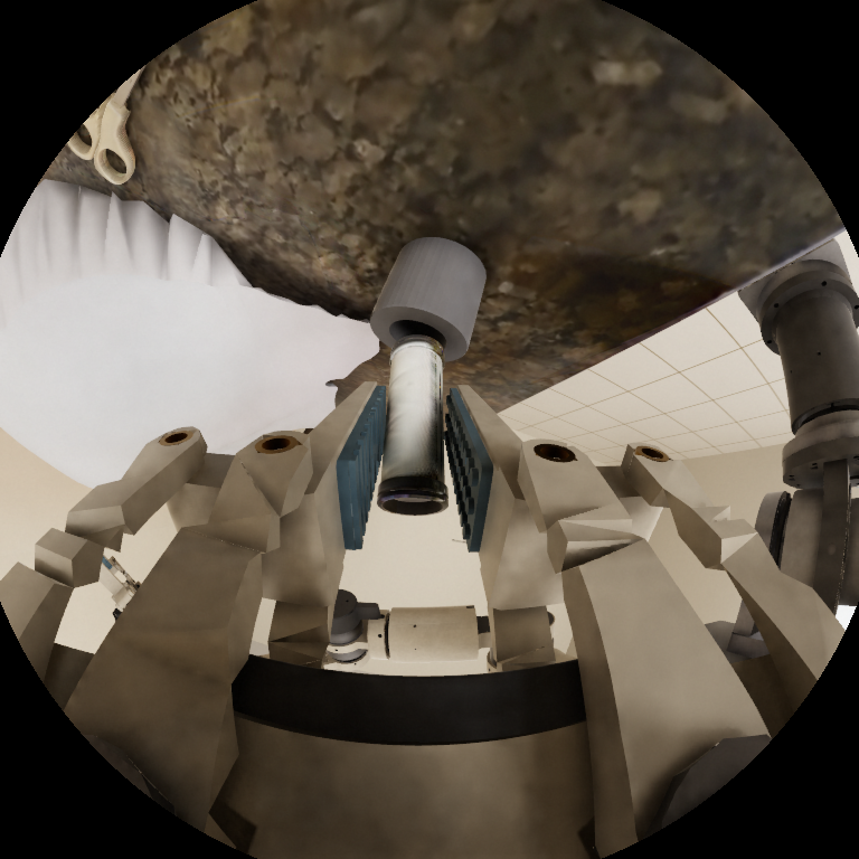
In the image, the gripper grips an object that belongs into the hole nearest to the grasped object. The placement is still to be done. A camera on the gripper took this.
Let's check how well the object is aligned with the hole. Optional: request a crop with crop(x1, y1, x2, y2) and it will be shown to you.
crop(240, 270, 500, 530)
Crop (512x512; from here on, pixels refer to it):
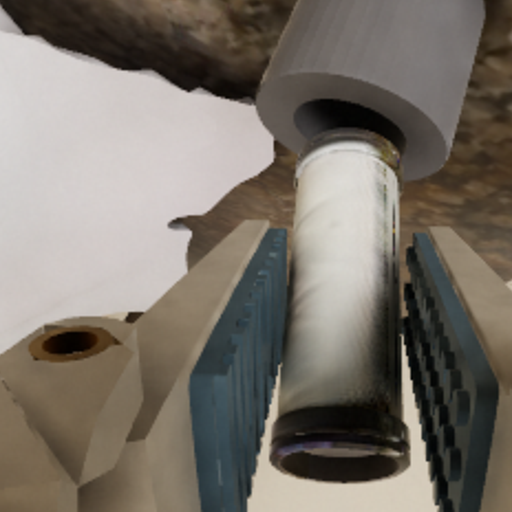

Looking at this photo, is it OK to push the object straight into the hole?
Not yet. Swing the object's tail end 11° to the left and 20° further from the camera, pivoting on its leading end. Move the object 2.0 mm to the left. Then guide it straight in.

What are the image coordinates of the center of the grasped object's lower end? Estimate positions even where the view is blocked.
(349, 165)

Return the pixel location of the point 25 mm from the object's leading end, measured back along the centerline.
(346, 271)

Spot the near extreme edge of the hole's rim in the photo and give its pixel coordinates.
(359, 104)

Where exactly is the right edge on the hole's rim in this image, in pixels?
(405, 151)

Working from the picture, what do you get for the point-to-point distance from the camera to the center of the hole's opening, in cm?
12.5 cm

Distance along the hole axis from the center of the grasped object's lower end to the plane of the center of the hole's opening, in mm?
7.1 mm

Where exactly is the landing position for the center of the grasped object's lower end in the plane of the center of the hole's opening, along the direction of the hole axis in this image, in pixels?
(359, 134)

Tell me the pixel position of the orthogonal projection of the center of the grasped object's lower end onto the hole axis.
(339, 163)
